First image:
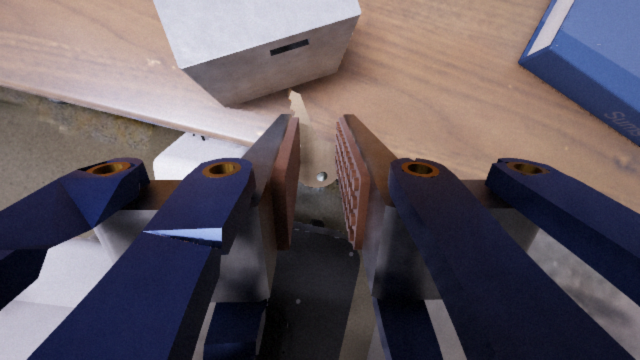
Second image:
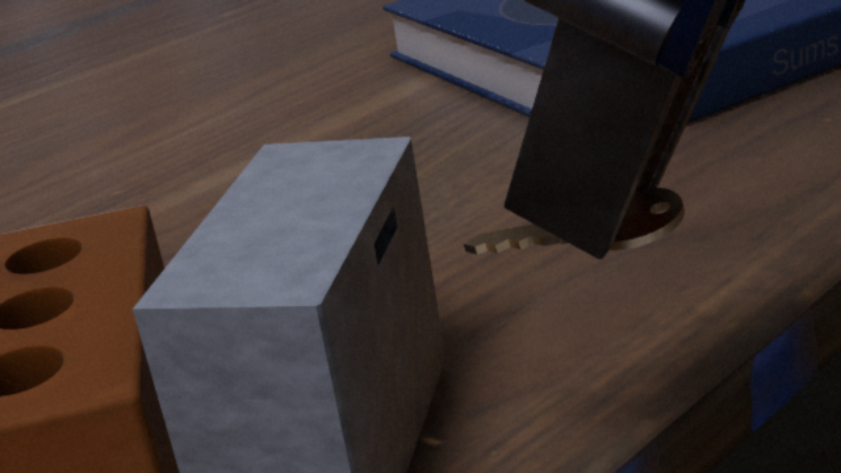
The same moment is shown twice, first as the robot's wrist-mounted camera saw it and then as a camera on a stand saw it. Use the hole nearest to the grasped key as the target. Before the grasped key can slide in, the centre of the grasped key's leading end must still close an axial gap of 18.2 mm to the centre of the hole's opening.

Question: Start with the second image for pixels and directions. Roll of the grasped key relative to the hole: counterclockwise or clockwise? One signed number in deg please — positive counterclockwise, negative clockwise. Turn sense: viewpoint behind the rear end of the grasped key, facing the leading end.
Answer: +1.0
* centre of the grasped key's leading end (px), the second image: (464, 247)

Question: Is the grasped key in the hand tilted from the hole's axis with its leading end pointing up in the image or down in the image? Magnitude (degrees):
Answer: 7.9° down

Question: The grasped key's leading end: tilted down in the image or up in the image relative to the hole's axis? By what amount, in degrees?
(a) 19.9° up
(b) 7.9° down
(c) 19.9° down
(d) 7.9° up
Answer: b
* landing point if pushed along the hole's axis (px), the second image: (380, 249)
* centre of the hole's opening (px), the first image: (290, 47)
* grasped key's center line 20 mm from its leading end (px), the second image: (557, 230)
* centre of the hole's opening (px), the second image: (386, 235)

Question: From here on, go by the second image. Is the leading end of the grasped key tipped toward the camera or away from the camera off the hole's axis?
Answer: away

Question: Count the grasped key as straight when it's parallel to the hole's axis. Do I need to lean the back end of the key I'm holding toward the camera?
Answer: No.
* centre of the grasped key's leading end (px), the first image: (292, 91)

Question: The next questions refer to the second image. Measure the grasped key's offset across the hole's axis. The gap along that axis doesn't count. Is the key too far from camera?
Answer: No

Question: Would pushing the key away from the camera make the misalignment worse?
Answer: No

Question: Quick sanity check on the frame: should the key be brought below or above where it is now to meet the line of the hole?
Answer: Above
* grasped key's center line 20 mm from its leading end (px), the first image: (306, 132)
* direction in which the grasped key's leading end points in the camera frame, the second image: [-0.93, 0.17, 0.34]
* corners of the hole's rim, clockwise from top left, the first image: (269, 50), (309, 38), (309, 44), (270, 56)
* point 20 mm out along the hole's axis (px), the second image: (477, 232)
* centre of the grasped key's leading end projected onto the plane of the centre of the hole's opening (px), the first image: (278, 51)
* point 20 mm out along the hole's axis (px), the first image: (305, 90)

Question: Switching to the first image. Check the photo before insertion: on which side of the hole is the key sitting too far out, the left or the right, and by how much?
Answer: The left, 5.5 mm

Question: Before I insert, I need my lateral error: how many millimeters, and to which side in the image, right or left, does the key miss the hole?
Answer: 5.5 mm, left
